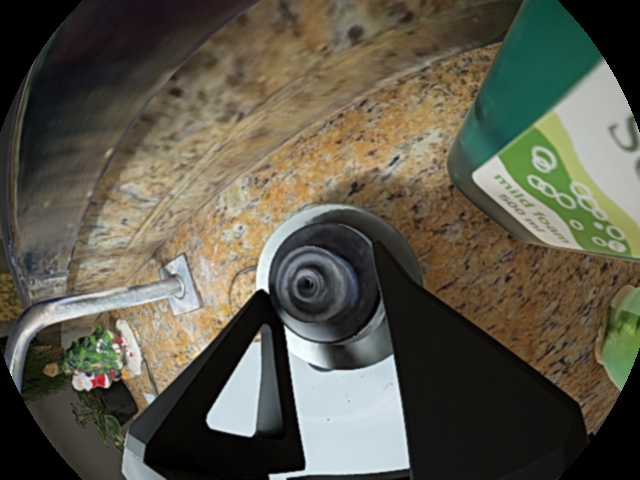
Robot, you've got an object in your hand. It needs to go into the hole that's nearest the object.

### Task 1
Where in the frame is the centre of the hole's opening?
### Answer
(331, 294)
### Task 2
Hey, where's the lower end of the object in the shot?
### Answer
(325, 283)
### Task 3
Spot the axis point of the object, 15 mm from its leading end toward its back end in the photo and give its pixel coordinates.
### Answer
(310, 284)
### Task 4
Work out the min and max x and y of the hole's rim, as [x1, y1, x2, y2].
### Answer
[281, 238, 388, 345]
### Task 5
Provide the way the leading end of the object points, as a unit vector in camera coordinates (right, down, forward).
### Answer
[0.38, 0.13, 0.92]
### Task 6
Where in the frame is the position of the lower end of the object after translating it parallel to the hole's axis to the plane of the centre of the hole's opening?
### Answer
(330, 279)
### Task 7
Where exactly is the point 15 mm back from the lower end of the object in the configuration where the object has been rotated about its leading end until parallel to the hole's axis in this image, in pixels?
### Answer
(312, 292)
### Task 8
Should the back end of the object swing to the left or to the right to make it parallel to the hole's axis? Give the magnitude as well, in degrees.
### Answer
Right, 4°
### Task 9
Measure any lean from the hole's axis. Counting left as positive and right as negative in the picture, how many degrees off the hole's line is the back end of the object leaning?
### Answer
4°
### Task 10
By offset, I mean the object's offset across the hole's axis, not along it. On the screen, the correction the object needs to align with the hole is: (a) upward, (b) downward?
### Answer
(b) downward
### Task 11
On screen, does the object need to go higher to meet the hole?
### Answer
No
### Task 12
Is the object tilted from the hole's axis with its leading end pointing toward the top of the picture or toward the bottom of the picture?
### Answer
Down
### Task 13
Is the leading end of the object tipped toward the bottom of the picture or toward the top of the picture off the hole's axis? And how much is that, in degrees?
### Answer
Down, 10°
